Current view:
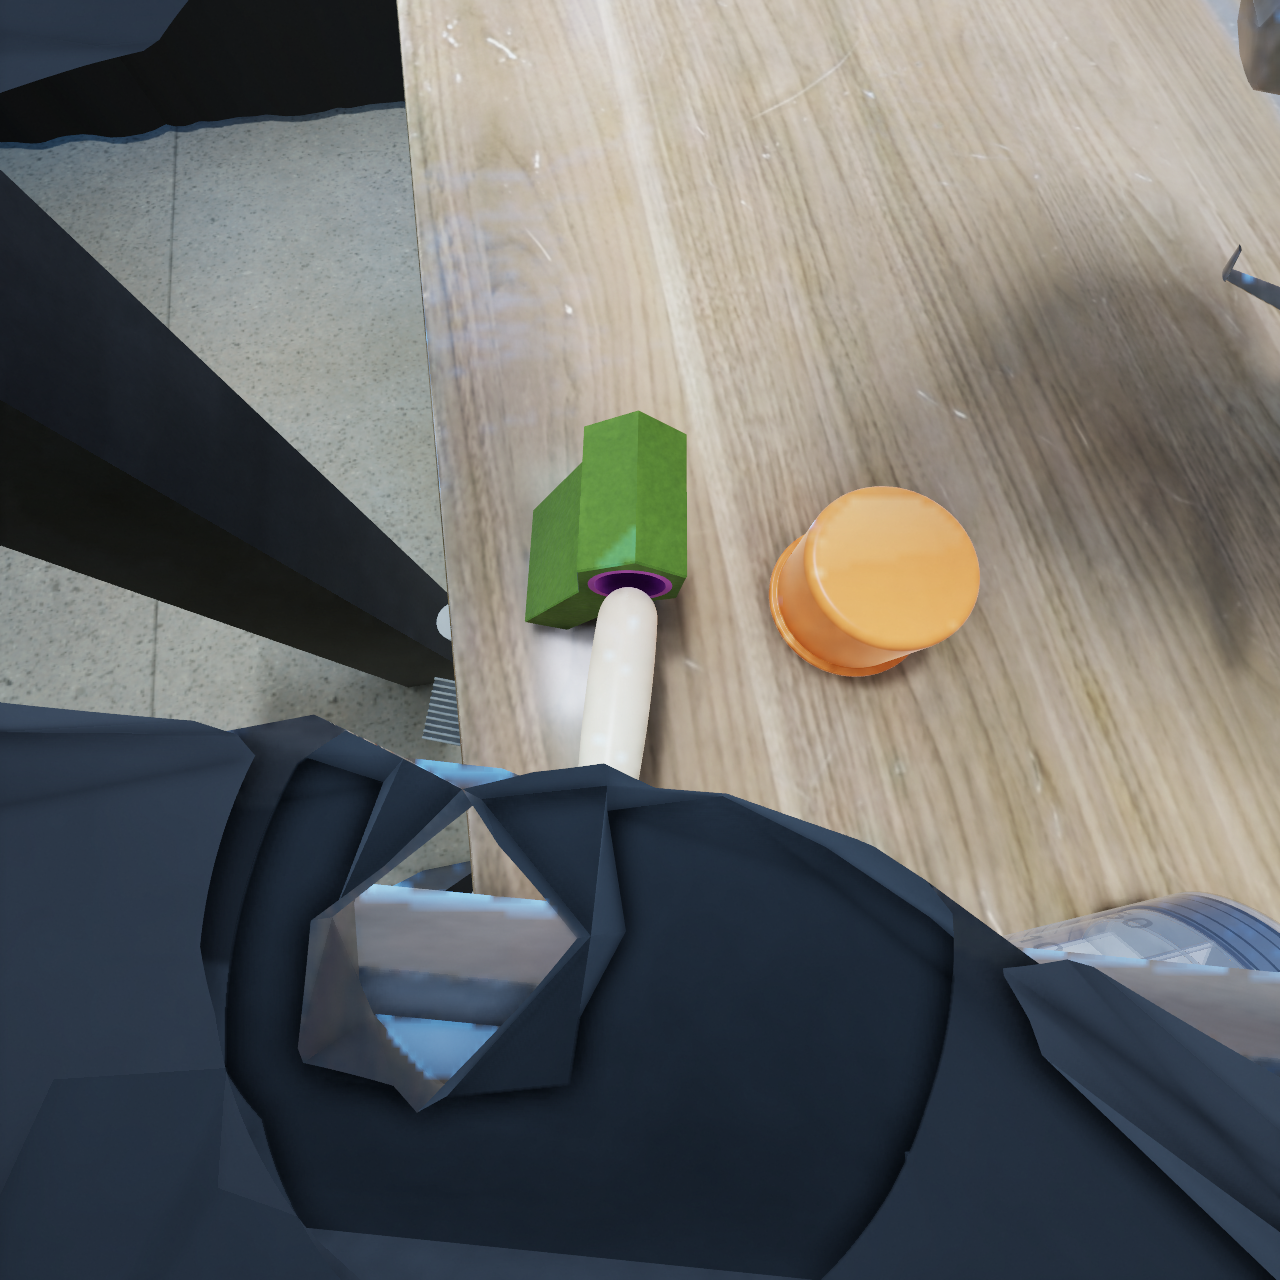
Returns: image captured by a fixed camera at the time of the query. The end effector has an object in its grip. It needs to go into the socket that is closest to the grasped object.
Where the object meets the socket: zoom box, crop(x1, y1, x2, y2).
crop(480, 500, 720, 740)
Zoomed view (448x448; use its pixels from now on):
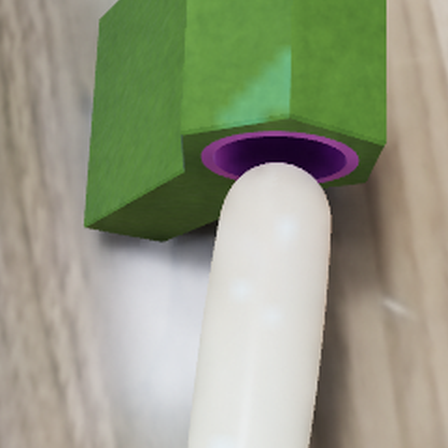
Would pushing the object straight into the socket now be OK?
Not yet. Swing the object's rear end 5° right and 14° away from the camera, pivoting on its leading end. Then slide it straight in.
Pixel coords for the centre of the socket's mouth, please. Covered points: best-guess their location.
(279, 160)
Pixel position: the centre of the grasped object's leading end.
(281, 172)
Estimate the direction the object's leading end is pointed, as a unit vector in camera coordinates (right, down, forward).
[0.09, -0.88, 0.47]
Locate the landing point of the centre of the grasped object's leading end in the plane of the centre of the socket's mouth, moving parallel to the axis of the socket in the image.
(282, 160)
